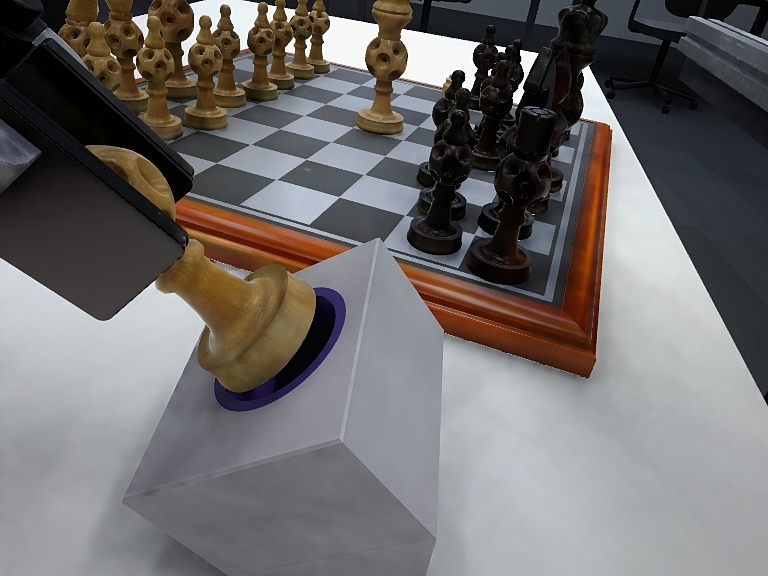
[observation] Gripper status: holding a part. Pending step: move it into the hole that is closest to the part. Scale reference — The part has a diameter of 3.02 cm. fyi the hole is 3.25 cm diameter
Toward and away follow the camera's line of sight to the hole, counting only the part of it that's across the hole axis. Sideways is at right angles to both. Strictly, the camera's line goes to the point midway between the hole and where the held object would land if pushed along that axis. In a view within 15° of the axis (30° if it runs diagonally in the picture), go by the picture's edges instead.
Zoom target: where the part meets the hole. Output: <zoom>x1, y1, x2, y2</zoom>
<zoom>140, 220, 380, 460</zoom>
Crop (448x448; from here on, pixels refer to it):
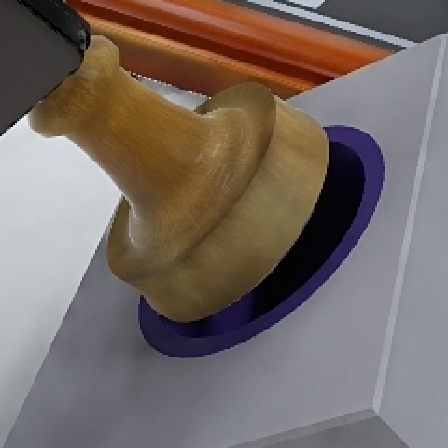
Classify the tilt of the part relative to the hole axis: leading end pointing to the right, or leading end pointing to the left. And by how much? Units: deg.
right, 9 degrees
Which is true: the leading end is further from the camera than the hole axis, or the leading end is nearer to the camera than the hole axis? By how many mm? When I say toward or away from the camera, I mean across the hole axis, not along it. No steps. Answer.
nearer, 2.1 mm
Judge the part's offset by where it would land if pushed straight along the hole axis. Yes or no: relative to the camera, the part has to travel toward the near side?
No
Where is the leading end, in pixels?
(243, 218)
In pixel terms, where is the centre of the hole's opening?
(258, 233)
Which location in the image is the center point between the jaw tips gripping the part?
(25, 29)
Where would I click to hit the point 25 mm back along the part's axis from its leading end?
(85, 100)
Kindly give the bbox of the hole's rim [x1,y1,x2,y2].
[156, 141, 365, 337]
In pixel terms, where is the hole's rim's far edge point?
(220, 191)
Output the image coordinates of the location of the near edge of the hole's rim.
(305, 283)
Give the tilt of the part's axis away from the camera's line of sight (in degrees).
63 degrees
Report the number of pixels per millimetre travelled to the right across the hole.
7.9
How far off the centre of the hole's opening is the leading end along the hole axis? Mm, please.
4.2 mm
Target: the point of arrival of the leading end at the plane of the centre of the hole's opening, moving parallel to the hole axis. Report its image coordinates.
(263, 239)
